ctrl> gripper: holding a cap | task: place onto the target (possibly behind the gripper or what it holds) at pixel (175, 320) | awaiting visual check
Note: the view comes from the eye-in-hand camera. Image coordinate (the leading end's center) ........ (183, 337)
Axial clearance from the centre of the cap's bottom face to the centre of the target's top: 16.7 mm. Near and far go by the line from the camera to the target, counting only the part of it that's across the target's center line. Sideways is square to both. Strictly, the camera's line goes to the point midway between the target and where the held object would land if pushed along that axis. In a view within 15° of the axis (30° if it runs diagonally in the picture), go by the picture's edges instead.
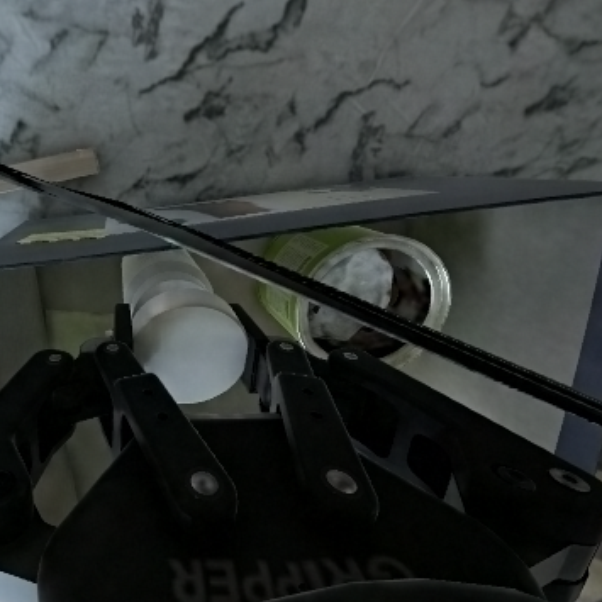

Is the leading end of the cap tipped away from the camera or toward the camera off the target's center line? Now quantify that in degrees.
toward, 6°
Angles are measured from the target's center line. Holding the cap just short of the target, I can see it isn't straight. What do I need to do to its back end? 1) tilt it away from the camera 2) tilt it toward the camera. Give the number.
2
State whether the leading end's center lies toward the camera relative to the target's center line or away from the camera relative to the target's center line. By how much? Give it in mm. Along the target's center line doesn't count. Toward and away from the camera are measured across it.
toward, 0.3 mm
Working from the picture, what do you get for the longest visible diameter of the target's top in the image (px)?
88 px
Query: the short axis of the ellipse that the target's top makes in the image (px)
78 px
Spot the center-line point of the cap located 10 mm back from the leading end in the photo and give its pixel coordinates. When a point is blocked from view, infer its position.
(188, 352)
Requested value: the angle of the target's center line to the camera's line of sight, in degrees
28°
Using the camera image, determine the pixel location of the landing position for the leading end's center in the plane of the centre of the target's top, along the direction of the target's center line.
(176, 319)
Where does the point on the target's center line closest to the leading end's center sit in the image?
(182, 338)
